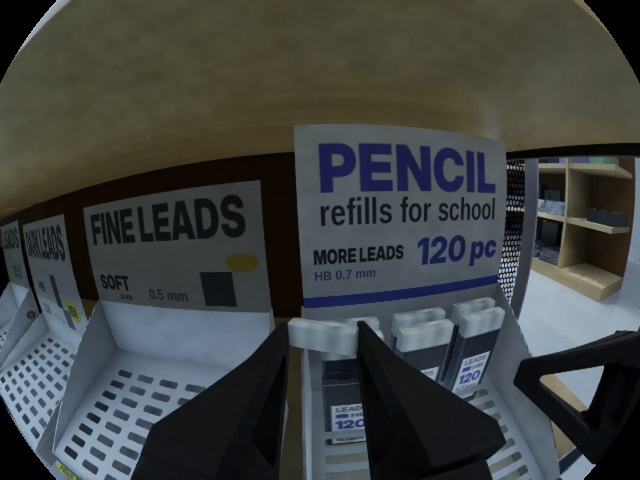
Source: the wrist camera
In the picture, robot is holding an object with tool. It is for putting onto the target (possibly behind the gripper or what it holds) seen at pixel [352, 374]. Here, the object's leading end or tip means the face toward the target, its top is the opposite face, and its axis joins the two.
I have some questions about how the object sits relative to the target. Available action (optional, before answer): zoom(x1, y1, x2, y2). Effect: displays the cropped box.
zoom(220, 290, 400, 470)
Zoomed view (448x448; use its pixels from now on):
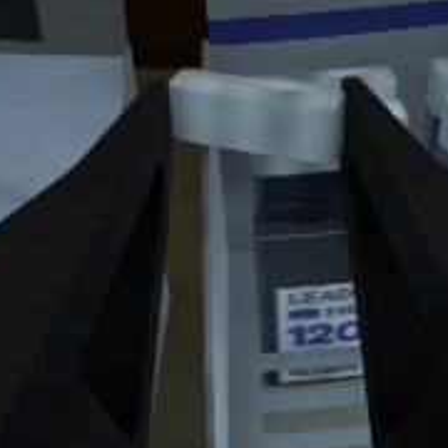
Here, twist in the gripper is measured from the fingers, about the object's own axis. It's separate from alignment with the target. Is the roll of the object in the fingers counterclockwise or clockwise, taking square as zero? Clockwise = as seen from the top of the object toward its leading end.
Clockwise
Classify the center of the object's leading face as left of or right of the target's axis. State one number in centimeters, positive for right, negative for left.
-1.45
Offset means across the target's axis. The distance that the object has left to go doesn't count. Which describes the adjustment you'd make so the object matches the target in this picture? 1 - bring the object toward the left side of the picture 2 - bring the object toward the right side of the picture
2
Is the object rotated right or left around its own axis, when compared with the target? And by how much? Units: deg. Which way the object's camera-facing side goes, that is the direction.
Left, 20 degrees
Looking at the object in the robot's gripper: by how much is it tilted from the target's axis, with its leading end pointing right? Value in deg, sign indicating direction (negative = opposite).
0
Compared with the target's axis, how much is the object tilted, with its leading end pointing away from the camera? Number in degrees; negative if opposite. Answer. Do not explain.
-4
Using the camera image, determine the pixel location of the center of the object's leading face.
(255, 142)
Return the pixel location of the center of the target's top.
(330, 211)
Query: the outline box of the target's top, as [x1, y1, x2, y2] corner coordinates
[255, 193, 403, 227]
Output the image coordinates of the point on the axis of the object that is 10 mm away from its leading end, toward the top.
(254, 96)
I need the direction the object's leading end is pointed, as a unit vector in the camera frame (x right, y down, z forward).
[0.02, 0.99, 0.14]
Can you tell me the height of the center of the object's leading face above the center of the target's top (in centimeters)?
1.94 cm
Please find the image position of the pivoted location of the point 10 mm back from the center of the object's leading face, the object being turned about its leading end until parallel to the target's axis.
(253, 98)
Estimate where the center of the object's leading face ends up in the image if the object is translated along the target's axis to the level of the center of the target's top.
(258, 215)
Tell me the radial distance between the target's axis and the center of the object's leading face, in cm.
1.46 cm
